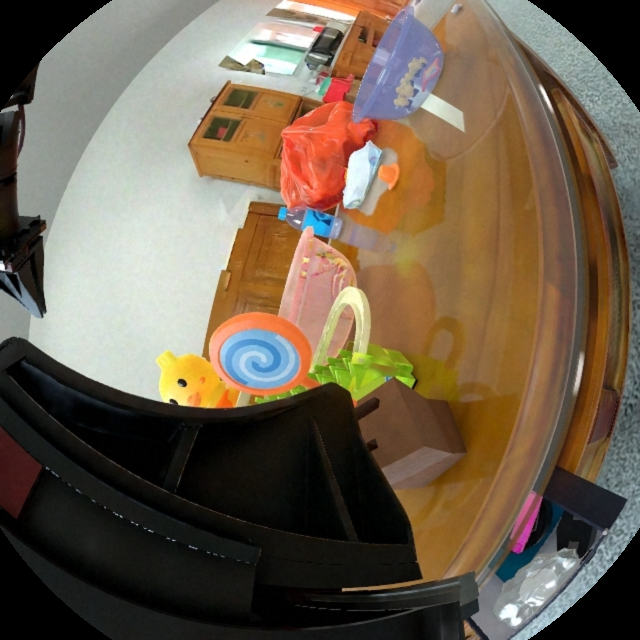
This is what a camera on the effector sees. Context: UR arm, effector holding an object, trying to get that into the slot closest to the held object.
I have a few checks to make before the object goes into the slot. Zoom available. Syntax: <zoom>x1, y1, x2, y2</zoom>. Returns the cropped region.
<zoom>210, 240, 470, 500</zoom>
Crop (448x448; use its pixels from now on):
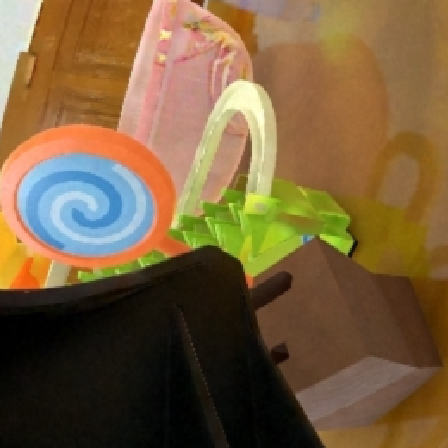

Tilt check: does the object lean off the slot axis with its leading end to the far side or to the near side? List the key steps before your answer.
If it were straight, the object would be seen about 40° from end-on
It's seen about 51° from end-on
Its tail end leans 51 - 40 = 11° to the far side, so its leading end points to the near side
Answer: Near side

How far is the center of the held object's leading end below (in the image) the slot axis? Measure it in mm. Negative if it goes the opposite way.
-1.9

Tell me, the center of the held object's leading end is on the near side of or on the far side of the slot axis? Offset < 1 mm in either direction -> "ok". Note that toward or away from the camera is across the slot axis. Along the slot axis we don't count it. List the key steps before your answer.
Leading end at [250, 283], slot at [261, 295]
Gap along the axis ≈ 11.6 mm
Pushed straight in, it lands at [272, 293]
Its miss has a component of 9.3 px to the near side
Scale that way ≈ 2.51 px/mm
Offset = 9.3 / 2.51 = 3.7 mm
Answer: Near side
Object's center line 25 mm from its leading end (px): [182, 252]
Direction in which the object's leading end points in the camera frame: [0.77, 0.49, 0.40]
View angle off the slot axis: 39 deg
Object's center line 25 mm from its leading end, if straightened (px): [191, 257]
